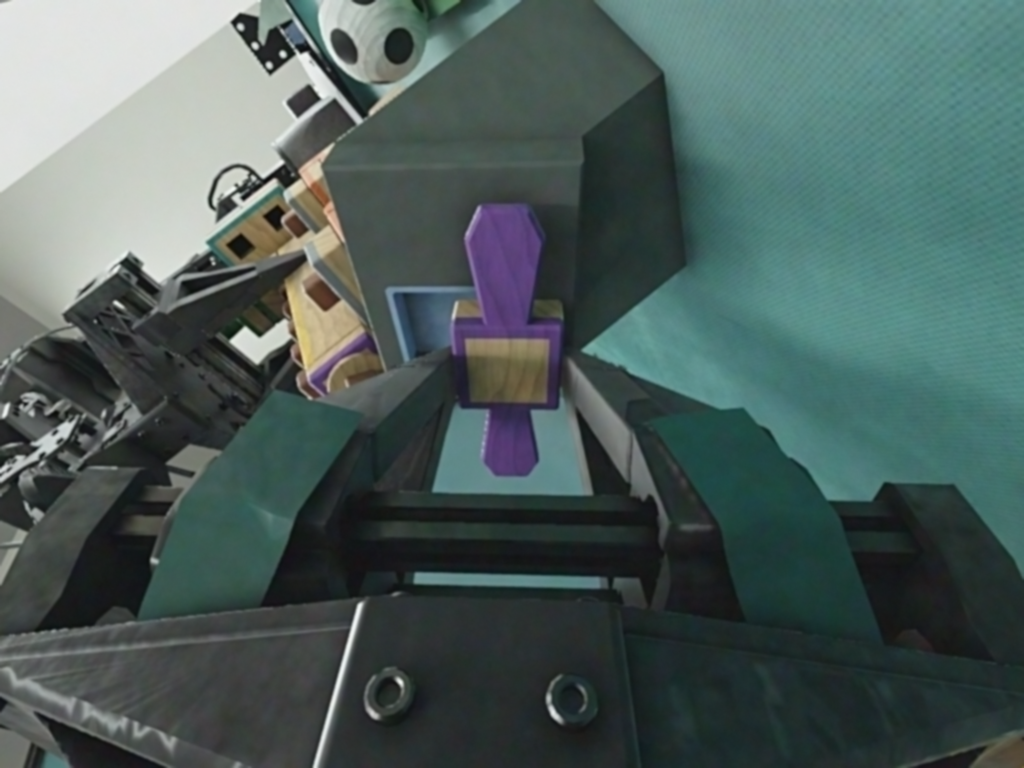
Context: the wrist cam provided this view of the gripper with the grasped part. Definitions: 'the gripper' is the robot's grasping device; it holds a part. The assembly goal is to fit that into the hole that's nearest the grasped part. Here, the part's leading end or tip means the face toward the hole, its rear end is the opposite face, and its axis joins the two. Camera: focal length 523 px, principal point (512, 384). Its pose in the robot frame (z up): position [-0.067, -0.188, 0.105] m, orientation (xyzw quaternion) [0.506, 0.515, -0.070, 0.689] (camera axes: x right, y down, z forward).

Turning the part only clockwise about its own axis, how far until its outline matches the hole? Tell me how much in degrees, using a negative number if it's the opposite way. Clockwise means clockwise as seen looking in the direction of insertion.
-1
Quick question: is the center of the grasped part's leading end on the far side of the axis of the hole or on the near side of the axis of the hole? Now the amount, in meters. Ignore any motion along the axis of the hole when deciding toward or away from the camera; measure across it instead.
Near side, 0.004 m
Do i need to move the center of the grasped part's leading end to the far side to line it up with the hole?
Yes
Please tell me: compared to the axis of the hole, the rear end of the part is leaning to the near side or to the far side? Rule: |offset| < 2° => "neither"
Near side
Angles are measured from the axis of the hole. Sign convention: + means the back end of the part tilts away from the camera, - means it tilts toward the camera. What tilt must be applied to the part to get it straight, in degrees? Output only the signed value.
+8
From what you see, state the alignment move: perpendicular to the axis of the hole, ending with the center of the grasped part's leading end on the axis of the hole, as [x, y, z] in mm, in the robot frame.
[-7.1, -8.9, 14.4]
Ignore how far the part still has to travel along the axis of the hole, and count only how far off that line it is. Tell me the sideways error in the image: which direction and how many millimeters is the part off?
Right, 18 mm
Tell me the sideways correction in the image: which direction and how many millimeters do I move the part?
Left, 18 mm
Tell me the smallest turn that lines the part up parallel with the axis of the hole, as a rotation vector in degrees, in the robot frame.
[5, 4, -6]
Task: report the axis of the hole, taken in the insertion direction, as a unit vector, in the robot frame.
[0.00, -0.85, -0.53]
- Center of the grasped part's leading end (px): (509, 341)
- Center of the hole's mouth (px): (454, 333)
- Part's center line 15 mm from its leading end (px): (507, 370)
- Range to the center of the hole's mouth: 17.2 cm
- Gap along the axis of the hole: 0.004 m
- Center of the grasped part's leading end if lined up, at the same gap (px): (452, 343)
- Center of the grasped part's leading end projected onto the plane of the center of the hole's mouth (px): (510, 332)
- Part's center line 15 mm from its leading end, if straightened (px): (507, 376)
